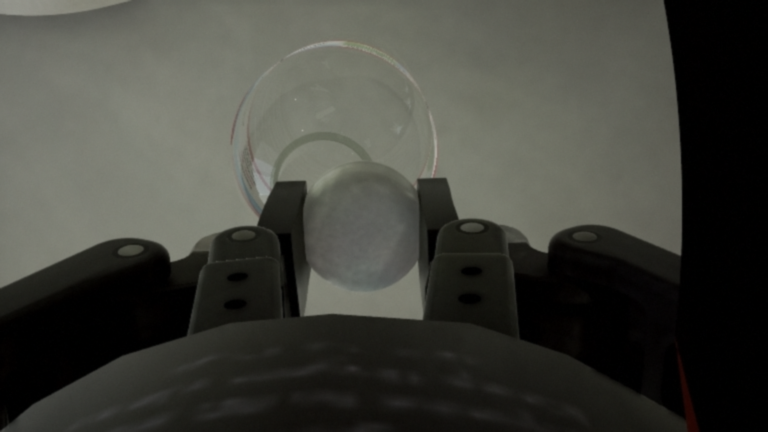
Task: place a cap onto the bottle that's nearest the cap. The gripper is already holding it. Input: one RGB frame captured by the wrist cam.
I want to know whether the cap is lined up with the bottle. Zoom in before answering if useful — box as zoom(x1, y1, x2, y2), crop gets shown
zoom(160, 20, 500, 360)
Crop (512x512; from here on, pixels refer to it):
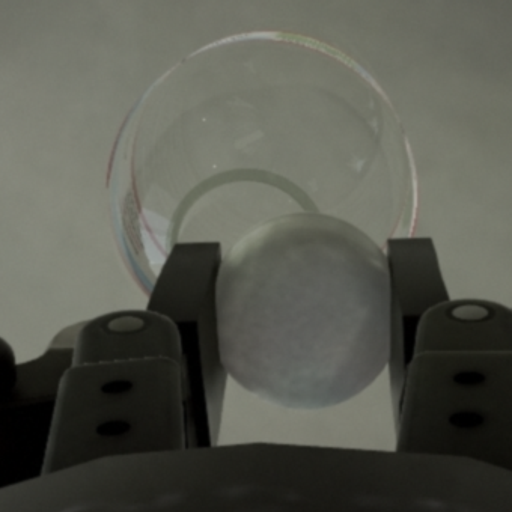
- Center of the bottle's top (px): (243, 264)
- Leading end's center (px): (305, 301)
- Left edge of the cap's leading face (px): (212, 301)
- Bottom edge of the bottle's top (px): (244, 331)
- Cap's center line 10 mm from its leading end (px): (304, 320)
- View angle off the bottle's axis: 14°
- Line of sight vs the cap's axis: 16°
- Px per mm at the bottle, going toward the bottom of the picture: 6.0
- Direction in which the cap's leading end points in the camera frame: [0.00, -0.28, 0.96]
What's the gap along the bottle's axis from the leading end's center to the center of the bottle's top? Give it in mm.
Hard to tell when looking along the axis: probably 7 to 28 mm. A side view would help.
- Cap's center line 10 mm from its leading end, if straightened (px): (304, 319)
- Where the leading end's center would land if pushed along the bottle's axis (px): (307, 282)
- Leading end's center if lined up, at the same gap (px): (238, 283)
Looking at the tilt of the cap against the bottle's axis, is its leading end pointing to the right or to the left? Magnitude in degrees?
0°
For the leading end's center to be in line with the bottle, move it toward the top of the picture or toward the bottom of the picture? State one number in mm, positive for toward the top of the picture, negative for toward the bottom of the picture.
2.9
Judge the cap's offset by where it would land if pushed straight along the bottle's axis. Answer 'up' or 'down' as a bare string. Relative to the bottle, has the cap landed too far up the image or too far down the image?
down
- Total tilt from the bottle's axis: 1°
